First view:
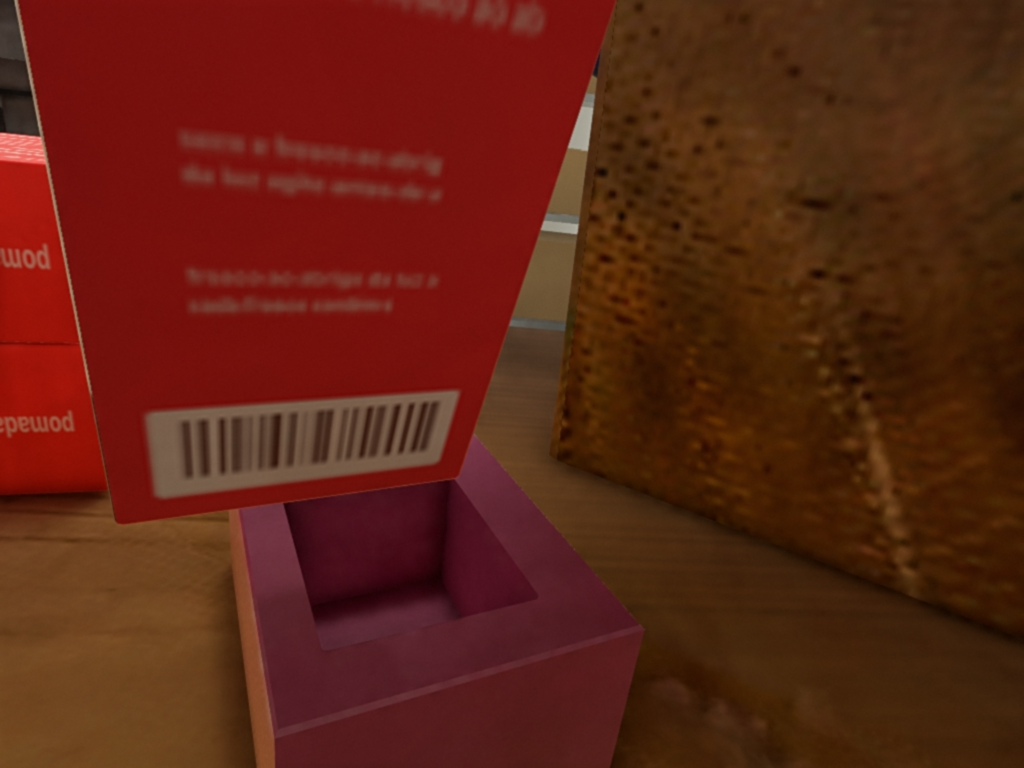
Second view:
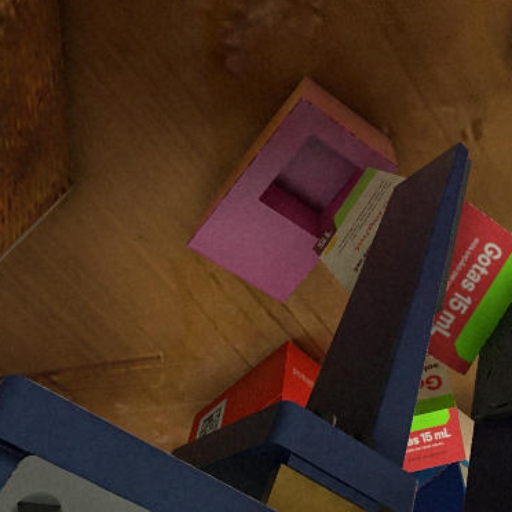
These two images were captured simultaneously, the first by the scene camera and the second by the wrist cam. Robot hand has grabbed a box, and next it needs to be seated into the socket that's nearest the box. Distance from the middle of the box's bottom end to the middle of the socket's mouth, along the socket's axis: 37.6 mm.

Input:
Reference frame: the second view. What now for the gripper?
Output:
Swing the box's tail end 12° left and 16° to the far side, pivoting on its leading end. Shift the box 23.9 mm left and 3.8 mm to the near side. Then slide it straight in.
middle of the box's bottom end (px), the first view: (279,373)
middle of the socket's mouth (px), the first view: (400,543)
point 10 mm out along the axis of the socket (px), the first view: (403,493)
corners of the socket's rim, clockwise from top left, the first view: (281,496), (450,473), (540,598), (322,651)
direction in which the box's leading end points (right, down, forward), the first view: [-0.27, 0.74, 0.61]
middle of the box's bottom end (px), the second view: (372,229)
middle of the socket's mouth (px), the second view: (314,187)
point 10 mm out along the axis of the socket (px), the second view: (314,196)
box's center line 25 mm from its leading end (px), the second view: (390,241)
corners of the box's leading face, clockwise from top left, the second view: (367,166), (430,210), (378,290), (311,249)
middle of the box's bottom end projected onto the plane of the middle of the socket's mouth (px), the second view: (367,193)
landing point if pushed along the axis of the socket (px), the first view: (283,619)
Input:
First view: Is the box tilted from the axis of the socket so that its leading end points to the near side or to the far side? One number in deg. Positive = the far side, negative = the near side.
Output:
+19
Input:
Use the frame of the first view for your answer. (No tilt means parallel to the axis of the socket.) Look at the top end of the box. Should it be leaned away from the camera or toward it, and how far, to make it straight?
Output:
Away from the camera, 19 degrees
